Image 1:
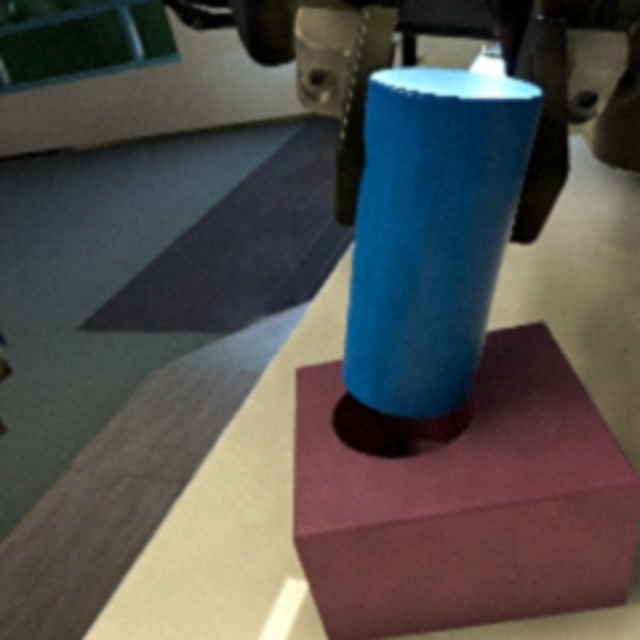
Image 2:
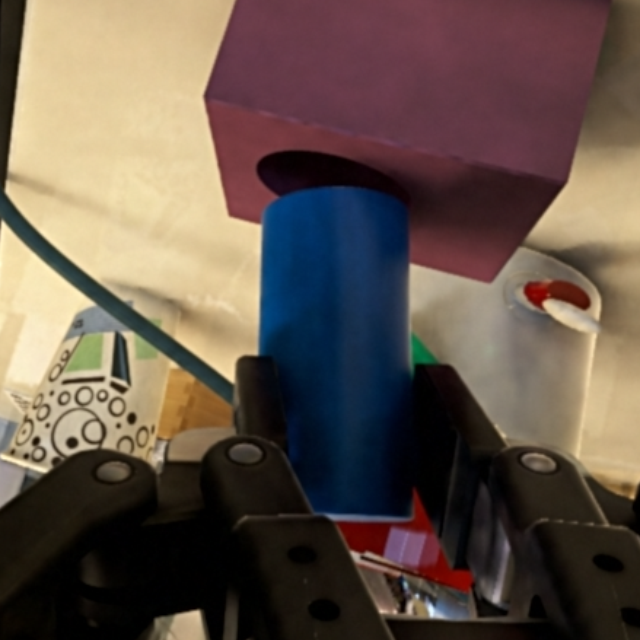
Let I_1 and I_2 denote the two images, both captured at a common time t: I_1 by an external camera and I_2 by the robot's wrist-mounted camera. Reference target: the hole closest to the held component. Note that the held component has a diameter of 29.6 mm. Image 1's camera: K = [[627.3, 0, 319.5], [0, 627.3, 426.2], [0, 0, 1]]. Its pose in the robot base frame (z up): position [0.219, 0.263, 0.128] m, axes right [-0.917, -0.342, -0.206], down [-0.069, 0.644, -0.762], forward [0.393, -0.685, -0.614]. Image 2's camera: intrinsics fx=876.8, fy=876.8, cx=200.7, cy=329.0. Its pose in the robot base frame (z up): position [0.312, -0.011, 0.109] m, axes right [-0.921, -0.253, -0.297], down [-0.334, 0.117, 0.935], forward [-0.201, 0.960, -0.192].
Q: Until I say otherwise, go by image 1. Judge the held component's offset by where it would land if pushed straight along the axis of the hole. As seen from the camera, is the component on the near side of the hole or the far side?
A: far
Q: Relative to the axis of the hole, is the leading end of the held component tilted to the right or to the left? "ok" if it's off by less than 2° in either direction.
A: left
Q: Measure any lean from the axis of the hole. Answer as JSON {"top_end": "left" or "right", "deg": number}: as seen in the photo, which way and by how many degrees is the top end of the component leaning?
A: {"top_end": "right", "deg": 15}
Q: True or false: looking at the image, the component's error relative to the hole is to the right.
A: True
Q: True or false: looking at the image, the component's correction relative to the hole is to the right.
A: False
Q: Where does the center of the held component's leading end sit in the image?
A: (406, 380)
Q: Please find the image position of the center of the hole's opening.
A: (402, 409)
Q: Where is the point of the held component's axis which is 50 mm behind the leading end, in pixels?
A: (444, 148)
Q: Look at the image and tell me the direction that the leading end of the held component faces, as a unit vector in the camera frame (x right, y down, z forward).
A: [-0.06, 0.79, 0.61]
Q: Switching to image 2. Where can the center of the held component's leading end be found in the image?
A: (334, 214)
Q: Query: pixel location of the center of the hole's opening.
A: (332, 189)
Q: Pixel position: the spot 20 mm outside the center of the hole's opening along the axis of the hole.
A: (306, 277)
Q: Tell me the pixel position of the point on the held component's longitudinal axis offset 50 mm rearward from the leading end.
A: (333, 460)
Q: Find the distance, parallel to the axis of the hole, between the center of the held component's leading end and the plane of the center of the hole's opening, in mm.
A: 6.2 mm
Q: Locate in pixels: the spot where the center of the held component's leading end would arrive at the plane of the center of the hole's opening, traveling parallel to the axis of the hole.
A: (342, 187)
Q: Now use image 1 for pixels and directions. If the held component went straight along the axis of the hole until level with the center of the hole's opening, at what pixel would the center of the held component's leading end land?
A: (409, 401)
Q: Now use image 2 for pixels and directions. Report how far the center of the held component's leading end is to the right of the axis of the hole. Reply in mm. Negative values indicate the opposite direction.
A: +1.8
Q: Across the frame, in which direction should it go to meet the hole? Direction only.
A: left
